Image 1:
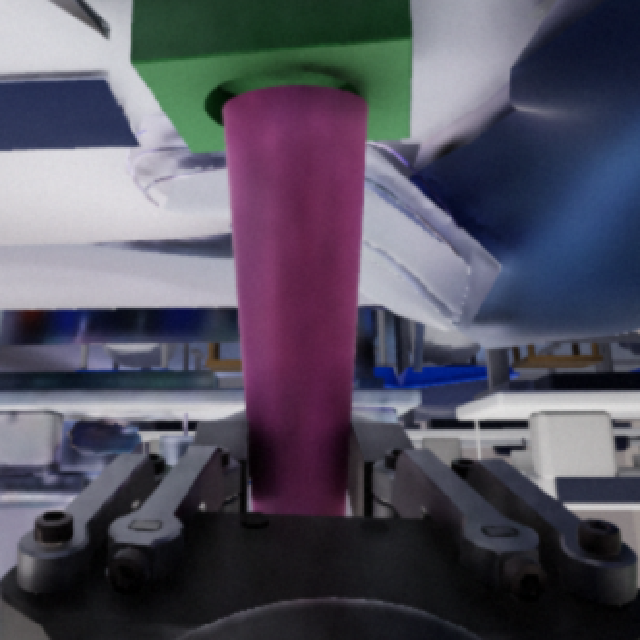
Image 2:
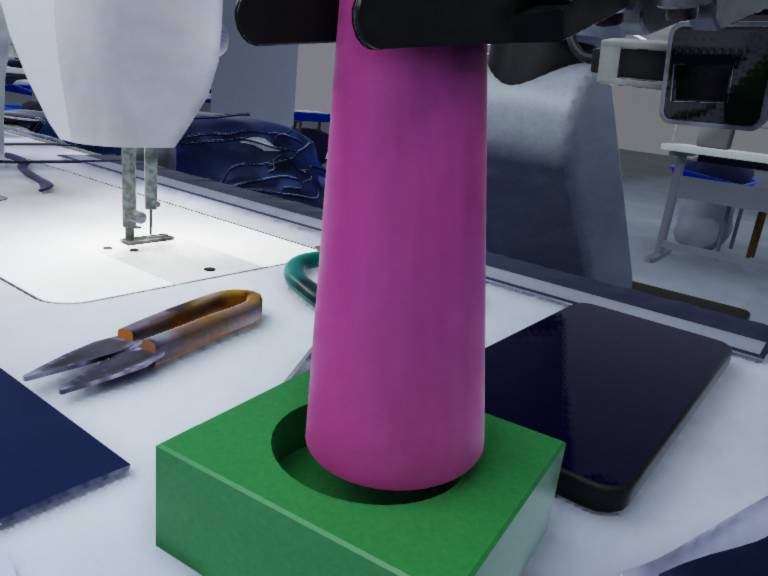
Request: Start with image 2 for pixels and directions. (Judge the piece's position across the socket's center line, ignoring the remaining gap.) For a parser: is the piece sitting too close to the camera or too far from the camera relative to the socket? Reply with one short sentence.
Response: It is too far from the camera.

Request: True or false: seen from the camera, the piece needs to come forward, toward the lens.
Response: True

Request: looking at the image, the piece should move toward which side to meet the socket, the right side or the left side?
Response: the left side

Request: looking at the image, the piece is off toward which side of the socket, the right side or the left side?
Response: the right side

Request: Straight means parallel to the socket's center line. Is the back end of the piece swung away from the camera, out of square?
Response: No

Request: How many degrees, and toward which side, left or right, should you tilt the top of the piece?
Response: 4.1 degrees, right

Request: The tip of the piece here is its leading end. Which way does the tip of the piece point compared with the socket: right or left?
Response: Right
